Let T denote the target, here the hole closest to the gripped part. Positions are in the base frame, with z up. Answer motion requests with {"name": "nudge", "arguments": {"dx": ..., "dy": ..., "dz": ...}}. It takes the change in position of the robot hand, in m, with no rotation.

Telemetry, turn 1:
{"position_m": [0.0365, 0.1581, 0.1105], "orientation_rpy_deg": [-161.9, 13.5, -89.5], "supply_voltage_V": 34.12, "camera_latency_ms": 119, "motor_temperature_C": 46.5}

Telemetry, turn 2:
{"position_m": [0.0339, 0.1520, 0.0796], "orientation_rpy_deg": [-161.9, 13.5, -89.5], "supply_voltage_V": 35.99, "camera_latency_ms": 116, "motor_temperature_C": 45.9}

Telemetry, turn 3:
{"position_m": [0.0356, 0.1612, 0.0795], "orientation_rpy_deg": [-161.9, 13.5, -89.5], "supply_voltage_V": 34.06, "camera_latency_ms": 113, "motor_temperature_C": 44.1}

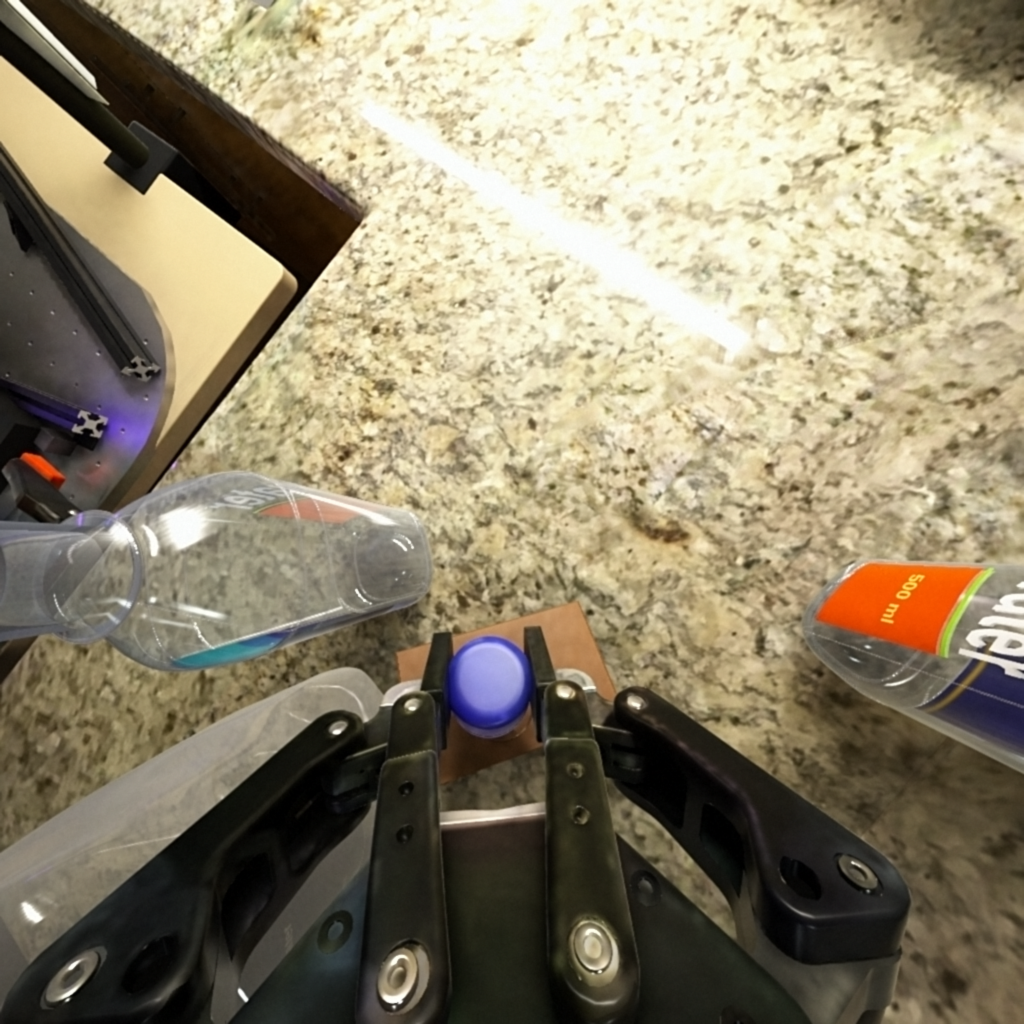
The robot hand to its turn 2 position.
{"name": "nudge", "arguments": {"dx": -0.0017, "dy": -0.0092, "dz": 0.0001}}
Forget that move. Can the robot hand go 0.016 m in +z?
{"name": "nudge", "arguments": {"dx": 0.0000, "dy": 0.0000, "dz": 0.0160}}
